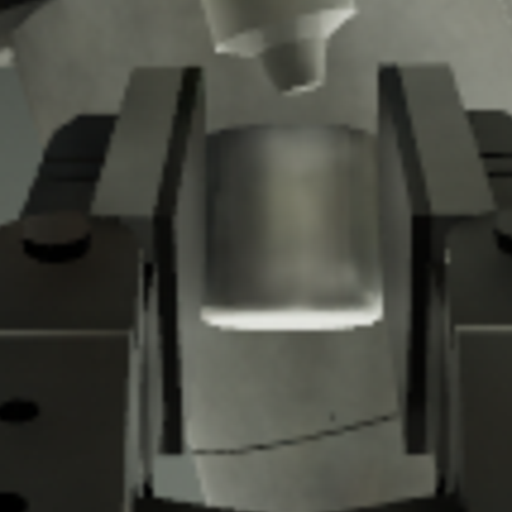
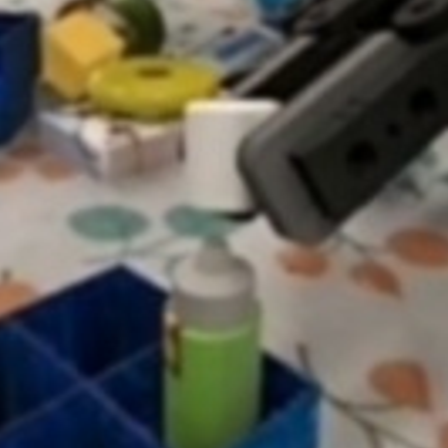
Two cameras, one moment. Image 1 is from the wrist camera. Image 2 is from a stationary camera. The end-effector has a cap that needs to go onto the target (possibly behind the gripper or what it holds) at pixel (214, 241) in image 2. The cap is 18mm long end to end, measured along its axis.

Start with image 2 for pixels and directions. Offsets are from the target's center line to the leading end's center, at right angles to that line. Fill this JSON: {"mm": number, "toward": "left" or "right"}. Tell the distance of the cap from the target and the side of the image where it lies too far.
{"mm": 3, "toward": "right"}
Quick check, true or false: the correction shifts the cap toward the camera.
True
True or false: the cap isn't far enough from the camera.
False
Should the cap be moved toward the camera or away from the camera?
toward the camera
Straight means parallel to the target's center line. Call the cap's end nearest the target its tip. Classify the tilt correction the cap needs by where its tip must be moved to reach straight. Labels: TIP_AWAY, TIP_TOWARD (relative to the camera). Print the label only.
TIP_AWAY
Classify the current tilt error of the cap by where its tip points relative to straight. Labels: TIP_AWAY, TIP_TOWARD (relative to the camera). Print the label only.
TIP_TOWARD
